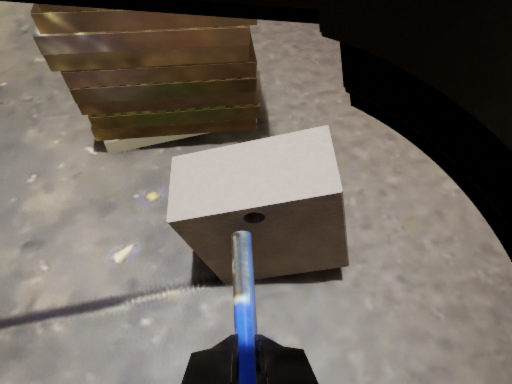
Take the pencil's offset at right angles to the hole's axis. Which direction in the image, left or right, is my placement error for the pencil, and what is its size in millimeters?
Left, 5.7 mm
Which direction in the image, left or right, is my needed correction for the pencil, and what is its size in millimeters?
Right, 5.7 mm
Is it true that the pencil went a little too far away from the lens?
Yes
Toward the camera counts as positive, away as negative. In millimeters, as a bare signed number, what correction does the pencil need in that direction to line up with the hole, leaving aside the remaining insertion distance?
4.6
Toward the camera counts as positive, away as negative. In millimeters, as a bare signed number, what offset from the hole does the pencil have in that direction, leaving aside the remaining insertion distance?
-4.6
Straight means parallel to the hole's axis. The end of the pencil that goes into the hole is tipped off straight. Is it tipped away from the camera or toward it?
toward
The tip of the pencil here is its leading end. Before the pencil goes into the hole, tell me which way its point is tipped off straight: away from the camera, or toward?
Toward
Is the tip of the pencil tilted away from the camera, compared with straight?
No
